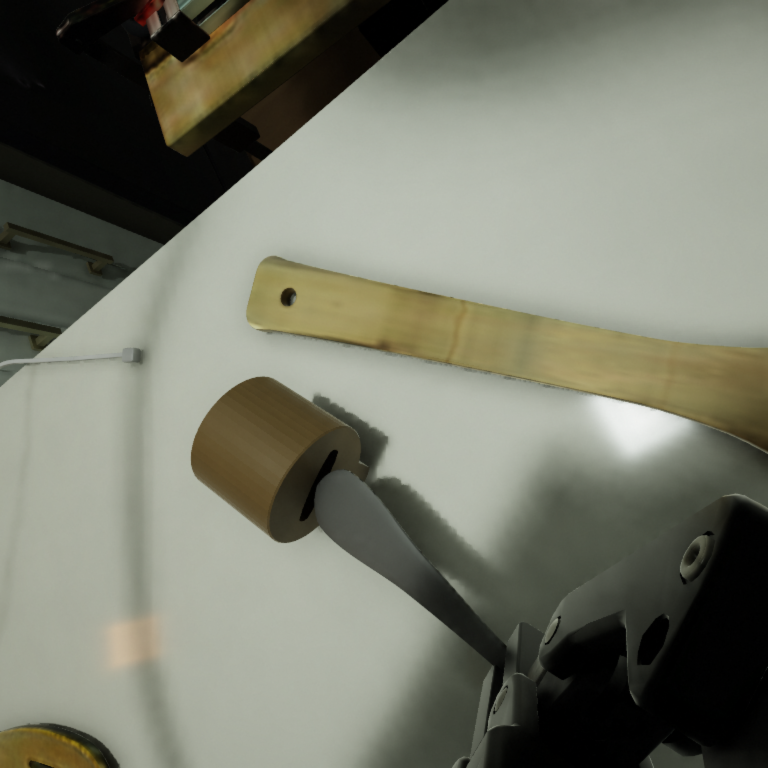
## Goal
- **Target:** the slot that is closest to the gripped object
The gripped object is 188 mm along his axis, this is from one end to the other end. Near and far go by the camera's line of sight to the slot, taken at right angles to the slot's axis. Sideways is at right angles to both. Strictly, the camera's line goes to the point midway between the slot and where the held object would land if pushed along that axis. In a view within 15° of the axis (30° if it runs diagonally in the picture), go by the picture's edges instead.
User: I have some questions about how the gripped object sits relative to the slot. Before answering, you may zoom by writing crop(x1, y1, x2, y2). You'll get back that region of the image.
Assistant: crop(270, 370, 560, 660)
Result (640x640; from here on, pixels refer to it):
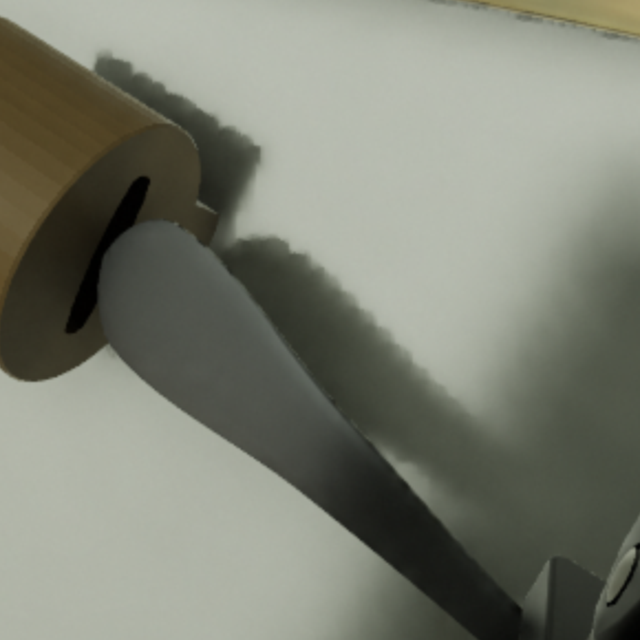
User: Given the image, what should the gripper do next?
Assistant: Swing the gripped object's back end 6 degrees up in the image and 11 degrees away from the camera, pivoting on its leading end. Then push it straight in.
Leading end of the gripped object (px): (108,254)
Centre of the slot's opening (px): (106,255)
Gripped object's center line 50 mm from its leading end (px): (338,465)
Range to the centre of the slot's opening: 20.9 cm
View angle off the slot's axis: 64 degrees
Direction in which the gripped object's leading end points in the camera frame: [-0.65, -0.44, 0.62]
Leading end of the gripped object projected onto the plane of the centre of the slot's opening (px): (107,253)
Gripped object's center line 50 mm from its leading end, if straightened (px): (381,447)
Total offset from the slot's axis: 0.4 mm
